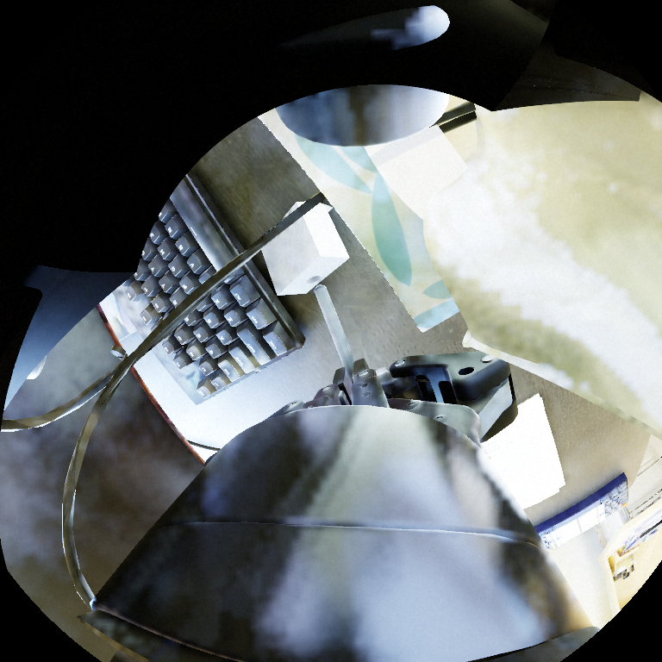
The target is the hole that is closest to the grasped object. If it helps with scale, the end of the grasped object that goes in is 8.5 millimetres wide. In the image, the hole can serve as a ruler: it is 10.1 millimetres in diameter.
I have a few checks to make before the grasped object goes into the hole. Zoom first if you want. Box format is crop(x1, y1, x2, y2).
crop(260, 240, 360, 340)
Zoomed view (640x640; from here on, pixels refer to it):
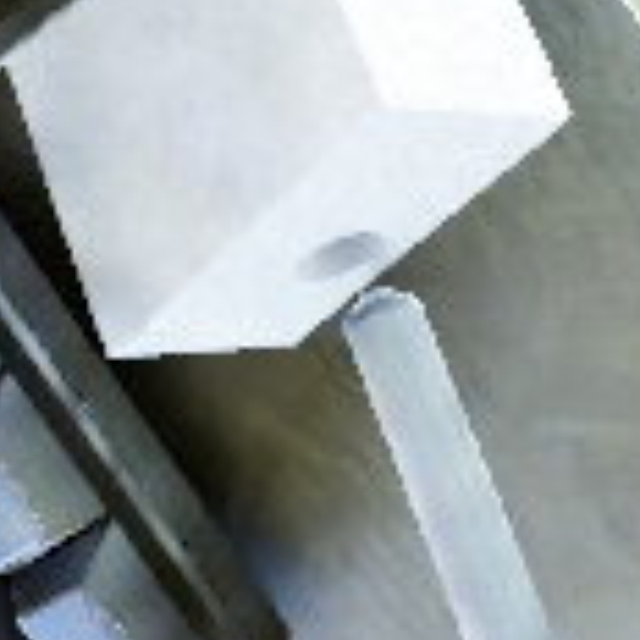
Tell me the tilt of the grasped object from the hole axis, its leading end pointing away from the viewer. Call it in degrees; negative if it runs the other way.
-0.3
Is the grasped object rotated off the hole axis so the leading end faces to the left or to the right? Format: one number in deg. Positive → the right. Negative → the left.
+0.8
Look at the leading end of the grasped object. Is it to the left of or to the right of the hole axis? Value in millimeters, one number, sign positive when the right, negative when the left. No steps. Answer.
+1.7
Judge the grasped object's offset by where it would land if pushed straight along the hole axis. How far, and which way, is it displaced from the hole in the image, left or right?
1.7 mm right
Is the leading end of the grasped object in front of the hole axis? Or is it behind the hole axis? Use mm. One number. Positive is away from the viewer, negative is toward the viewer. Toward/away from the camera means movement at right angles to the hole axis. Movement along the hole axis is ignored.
+9.0
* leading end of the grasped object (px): x=372, y=293
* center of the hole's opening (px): x=340, y=256
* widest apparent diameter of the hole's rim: 98 px
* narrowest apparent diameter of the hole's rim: 35 px
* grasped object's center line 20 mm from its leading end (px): x=439, y=461
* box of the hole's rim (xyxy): [293, 231, 386, 281]
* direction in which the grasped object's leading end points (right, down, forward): [-0.36, -0.92, 0.17]
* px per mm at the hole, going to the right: 9.7
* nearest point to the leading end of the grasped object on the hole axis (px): x=346, y=272
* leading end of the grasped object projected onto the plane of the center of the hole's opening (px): x=366, y=278
